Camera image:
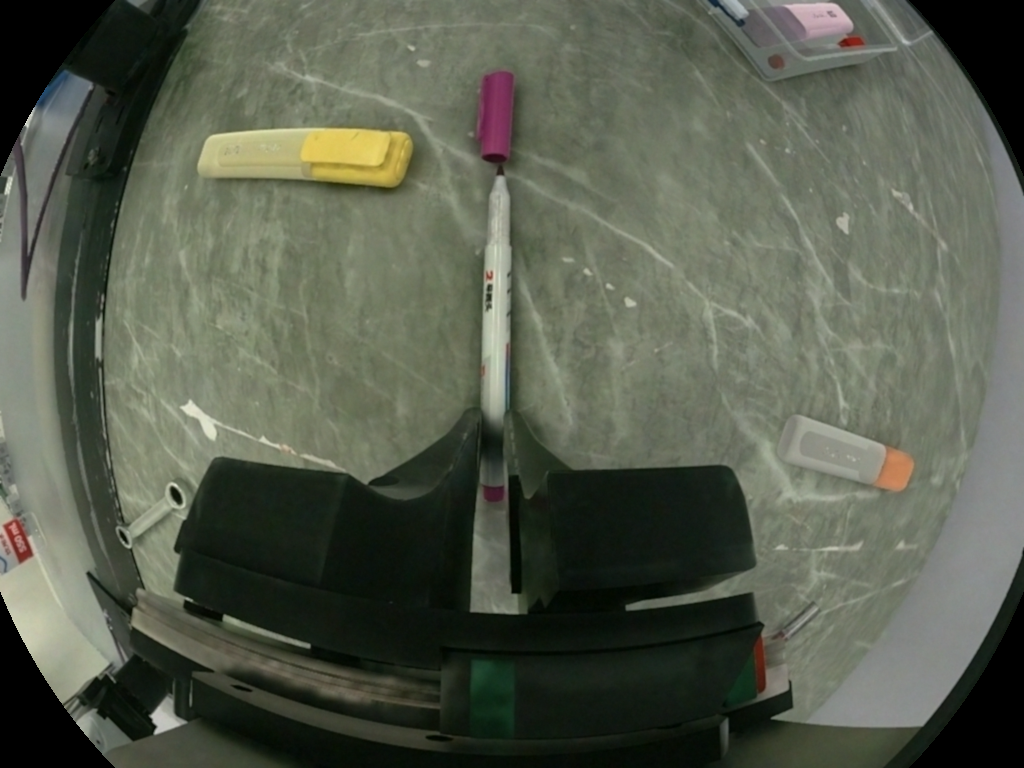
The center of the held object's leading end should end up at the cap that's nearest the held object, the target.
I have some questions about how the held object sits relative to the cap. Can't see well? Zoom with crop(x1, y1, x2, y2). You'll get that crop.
crop(440, 110, 560, 230)
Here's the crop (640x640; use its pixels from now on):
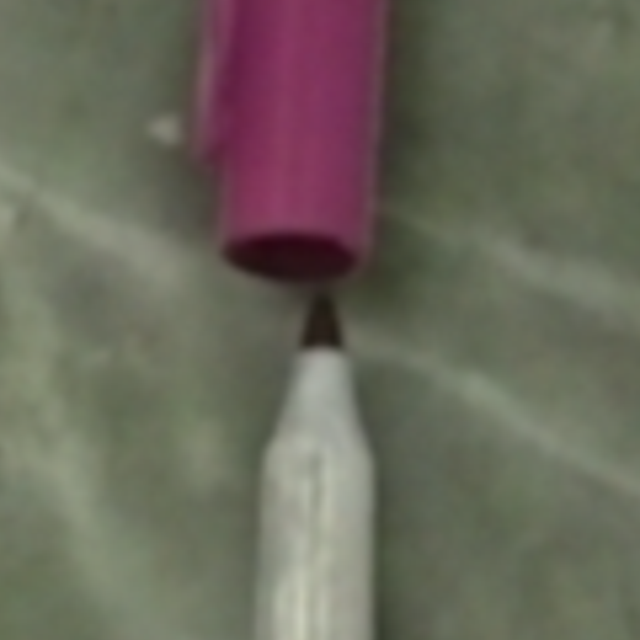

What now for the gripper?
Swing the held object's rear end 3.8° away from the camera, pivoting on its leading end. Shift the held object 2 mm left and 4 mm towards the camera. Then push it straight in.
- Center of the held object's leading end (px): [323, 296]
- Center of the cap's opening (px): [293, 257]
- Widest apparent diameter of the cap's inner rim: 127 px
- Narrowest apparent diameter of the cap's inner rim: 47 px
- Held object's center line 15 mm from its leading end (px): [317, 473]
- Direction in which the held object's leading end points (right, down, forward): [0.02, -0.99, -0.12]
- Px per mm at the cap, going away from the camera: 5.1
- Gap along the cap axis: 1 mm
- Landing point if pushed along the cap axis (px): [324, 281]
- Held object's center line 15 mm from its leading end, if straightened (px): [314, 477]
